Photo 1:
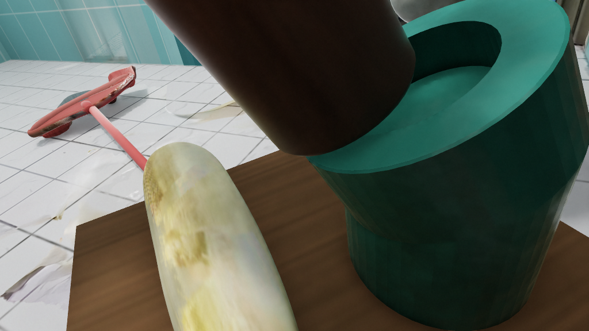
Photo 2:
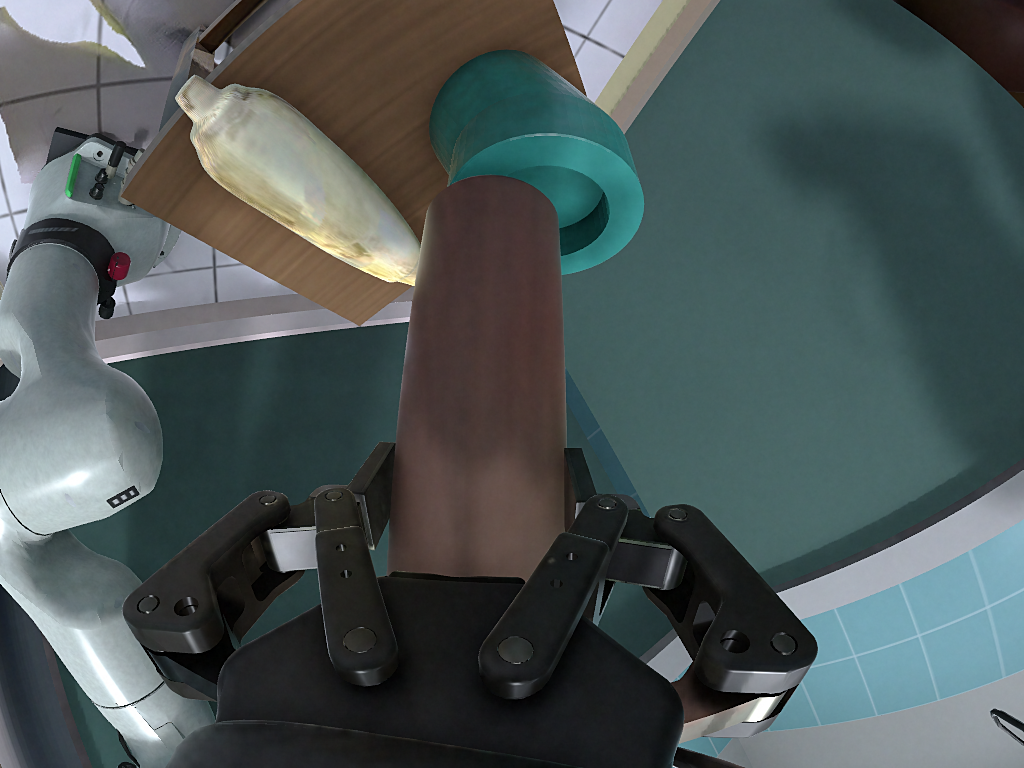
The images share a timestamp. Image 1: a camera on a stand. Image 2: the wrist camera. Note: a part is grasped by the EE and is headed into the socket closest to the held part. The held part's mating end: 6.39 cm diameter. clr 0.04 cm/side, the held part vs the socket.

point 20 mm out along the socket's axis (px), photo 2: (546, 245)
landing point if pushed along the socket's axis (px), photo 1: (346, 108)
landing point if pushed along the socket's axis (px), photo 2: (492, 213)
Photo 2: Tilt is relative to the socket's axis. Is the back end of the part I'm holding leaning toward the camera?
No.
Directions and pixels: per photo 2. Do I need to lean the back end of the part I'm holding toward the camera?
Yes.
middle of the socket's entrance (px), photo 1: (406, 75)
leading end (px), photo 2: (492, 219)
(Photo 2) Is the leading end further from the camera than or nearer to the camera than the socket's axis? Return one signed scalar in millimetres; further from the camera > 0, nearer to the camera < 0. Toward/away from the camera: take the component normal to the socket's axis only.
-2.6
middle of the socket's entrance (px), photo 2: (545, 216)
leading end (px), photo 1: (341, 99)
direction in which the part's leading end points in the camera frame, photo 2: [0.02, -0.93, 0.36]
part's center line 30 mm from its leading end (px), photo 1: (298, 38)
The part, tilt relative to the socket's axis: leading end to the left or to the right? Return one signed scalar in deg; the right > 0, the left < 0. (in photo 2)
1.1
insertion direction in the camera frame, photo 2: [0.00, -0.91, 0.42]
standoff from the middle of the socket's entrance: 4.9 mm
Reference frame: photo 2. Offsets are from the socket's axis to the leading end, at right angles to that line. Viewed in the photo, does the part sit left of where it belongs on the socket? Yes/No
Yes
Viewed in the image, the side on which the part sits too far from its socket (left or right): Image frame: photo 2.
Left
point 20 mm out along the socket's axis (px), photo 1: (383, 30)
